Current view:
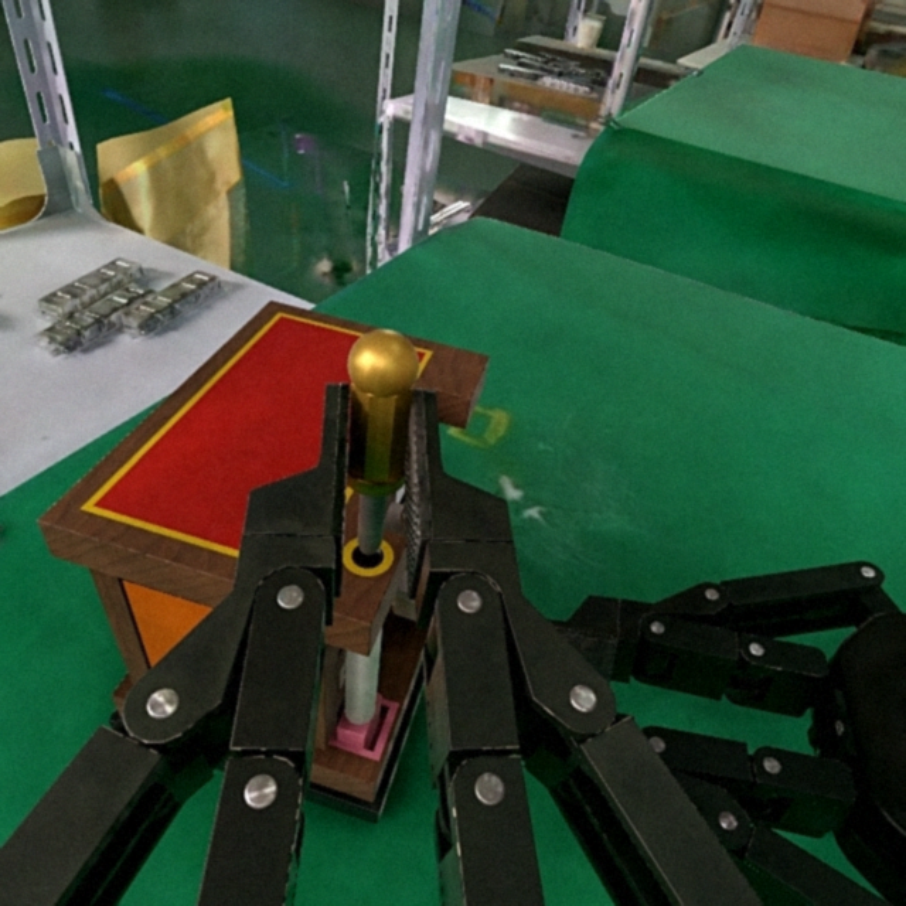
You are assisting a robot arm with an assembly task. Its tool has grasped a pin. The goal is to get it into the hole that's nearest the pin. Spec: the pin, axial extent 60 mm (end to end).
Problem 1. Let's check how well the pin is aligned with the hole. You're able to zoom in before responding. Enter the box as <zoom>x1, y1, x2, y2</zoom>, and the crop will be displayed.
<zoom>280, 440, 460, 620</zoom>
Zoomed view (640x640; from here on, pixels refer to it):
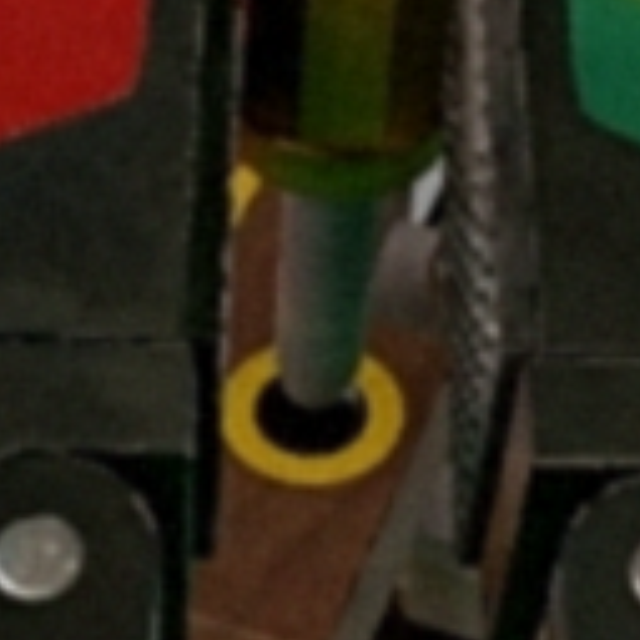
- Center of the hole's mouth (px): [311, 410]
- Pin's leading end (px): [315, 388]
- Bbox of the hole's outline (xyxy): [261, 371, 362, 450]
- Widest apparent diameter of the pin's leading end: 73 px
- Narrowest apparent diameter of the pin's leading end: 54 px
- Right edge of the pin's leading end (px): [352, 390]
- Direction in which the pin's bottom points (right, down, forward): [-0.13, 0.77, 0.62]
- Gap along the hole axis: 0.0055 m
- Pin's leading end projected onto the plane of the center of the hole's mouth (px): [312, 438]
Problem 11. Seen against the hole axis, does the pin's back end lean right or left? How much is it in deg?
0.8° right
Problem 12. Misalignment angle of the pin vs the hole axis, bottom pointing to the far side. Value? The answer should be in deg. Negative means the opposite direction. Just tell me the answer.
-2.2
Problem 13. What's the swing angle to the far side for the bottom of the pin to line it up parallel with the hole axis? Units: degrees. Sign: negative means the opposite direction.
2.2
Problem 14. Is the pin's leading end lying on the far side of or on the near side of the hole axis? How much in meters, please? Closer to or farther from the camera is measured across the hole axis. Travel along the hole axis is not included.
0.0025 m to the near side
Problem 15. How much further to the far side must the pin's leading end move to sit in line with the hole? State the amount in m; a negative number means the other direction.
0.0025
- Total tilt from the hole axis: 2.4°
